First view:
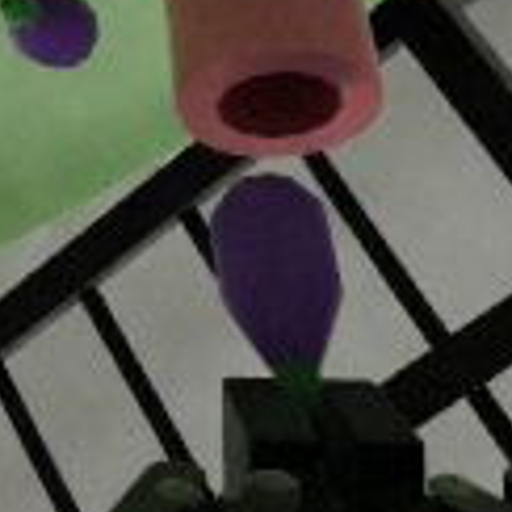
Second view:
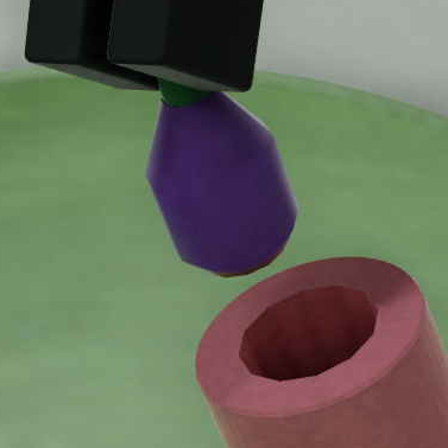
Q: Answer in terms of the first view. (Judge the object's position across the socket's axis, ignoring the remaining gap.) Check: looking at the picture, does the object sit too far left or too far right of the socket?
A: Too far left
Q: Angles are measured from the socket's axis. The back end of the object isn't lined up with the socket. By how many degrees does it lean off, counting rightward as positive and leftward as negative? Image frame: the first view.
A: +1.8°
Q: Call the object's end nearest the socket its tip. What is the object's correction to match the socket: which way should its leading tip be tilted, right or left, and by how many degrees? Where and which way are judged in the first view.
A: Right, 1.8 degrees
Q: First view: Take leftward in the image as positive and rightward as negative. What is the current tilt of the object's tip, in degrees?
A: 1.8°
